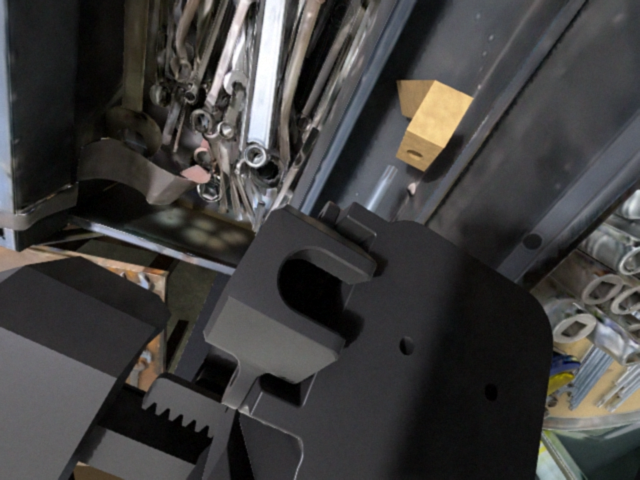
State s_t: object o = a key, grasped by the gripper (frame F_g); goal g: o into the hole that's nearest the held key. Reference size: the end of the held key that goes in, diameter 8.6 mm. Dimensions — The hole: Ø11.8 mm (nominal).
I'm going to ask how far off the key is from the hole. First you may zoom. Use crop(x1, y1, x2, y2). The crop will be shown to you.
crop(350, 110, 450, 210)
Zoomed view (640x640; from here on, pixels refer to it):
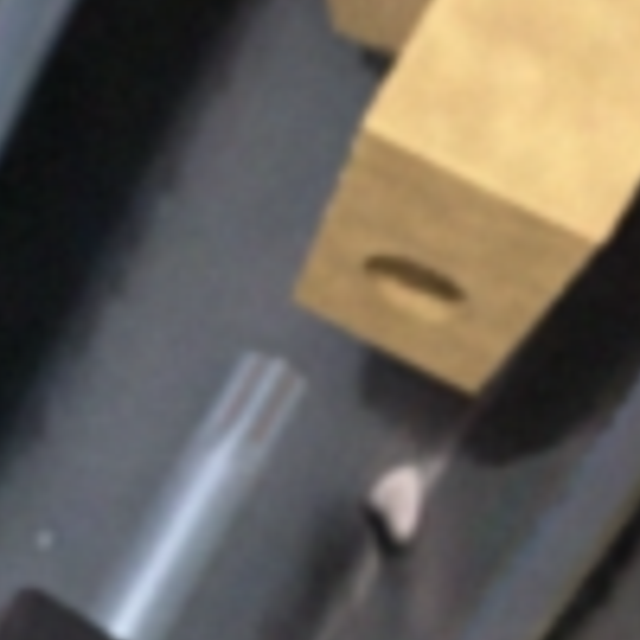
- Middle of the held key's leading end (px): (276, 370)
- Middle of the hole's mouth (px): (417, 289)
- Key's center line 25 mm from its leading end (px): (149, 589)
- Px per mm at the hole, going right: 10.3
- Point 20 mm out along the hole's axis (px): (313, 467)
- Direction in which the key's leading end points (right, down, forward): [0.51, -0.86, 0.04]
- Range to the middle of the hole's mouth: 19.1 cm
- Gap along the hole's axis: 13.8 mm
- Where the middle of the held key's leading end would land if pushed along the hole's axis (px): (349, 246)

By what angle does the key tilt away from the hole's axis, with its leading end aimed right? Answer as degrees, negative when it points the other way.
0

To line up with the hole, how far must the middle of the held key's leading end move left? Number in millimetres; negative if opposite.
-7.8

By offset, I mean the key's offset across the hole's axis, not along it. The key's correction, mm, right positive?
7.8 mm
